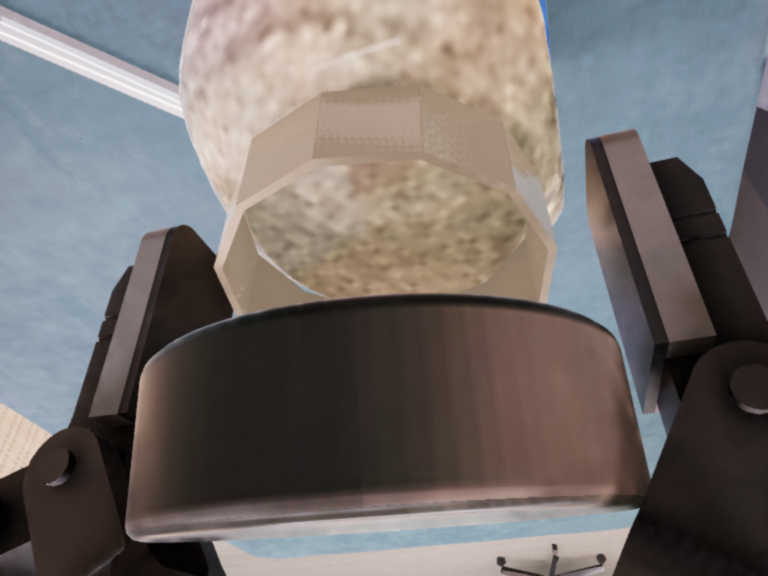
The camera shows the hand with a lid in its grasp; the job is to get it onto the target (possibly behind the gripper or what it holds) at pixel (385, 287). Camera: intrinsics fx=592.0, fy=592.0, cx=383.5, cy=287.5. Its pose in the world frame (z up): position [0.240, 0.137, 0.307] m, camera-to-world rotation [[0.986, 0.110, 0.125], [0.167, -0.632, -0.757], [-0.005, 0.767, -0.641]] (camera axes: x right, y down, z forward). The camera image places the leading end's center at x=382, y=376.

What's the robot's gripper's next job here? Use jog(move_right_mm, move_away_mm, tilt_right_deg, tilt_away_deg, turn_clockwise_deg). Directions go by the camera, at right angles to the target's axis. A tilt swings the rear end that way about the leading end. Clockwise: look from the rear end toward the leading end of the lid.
jog(0.5, 4.7, -4, -17, 0)
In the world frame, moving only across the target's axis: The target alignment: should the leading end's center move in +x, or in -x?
+x
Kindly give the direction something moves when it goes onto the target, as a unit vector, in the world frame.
[0.00, 0.00, -1.00]
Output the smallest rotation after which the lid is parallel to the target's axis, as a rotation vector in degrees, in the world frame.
[-16, -7, 0]
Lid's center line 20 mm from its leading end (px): x=391, y=523
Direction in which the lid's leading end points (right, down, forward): [-0.06, -0.92, 0.39]
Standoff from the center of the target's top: 21.0 mm
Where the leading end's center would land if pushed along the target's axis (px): x=383, y=269
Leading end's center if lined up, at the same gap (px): x=385, y=393
